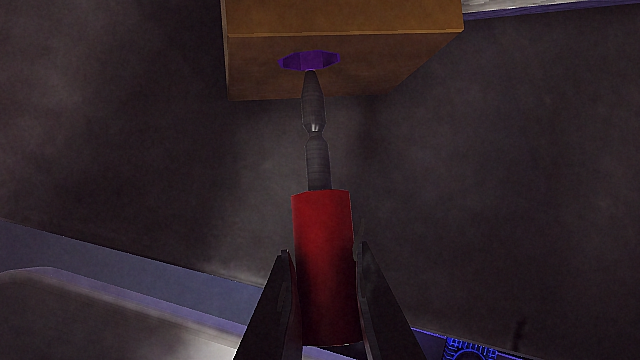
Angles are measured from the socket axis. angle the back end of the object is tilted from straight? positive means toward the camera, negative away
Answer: +7°
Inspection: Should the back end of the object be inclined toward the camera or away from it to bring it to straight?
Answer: The back end should be inclined 7° away from the camera.
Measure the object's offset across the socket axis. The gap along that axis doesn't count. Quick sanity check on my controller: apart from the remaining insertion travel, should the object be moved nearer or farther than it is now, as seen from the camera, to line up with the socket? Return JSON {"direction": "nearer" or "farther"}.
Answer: {"direction": "farther"}
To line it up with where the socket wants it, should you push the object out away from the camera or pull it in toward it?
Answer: Push out
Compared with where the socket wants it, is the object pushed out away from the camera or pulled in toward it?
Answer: Pulled in
